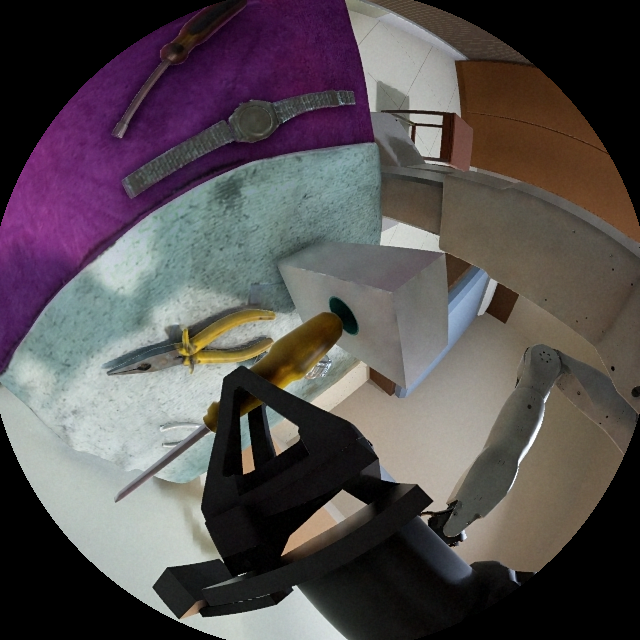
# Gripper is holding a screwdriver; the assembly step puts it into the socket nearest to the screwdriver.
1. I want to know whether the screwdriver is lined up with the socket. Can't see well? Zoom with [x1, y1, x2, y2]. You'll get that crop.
[190, 220, 410, 440]
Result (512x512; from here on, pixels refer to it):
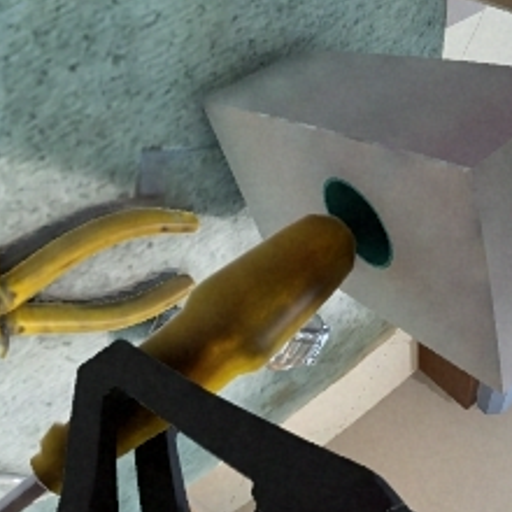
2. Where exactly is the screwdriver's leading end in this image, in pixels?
(343, 230)
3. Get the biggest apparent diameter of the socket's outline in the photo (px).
98
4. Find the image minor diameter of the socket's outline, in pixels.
40
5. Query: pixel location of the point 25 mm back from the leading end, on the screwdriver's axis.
(272, 290)
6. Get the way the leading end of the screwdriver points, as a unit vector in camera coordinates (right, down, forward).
[0.74, -0.61, 0.28]
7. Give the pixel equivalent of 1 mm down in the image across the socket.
3.7
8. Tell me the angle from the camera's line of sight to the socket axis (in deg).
65.8
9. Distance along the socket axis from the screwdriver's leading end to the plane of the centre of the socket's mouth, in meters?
0.0043 m
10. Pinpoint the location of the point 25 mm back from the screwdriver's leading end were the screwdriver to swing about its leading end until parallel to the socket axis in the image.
(267, 282)
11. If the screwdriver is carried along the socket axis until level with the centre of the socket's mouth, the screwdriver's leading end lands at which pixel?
(355, 222)
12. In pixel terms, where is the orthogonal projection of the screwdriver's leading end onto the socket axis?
(344, 232)
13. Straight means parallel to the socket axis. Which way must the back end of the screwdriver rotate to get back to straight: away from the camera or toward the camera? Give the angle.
Toward the camera, 2.8°
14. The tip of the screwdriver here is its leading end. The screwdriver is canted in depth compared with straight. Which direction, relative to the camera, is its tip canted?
Toward the camera
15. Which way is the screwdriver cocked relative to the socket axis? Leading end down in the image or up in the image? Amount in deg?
5.5° up
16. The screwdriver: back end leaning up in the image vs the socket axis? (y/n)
No
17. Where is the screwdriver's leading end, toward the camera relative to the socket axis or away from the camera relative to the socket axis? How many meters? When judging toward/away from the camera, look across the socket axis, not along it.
0.0001 m away
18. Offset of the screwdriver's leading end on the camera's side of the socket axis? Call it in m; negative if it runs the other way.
-0.0001
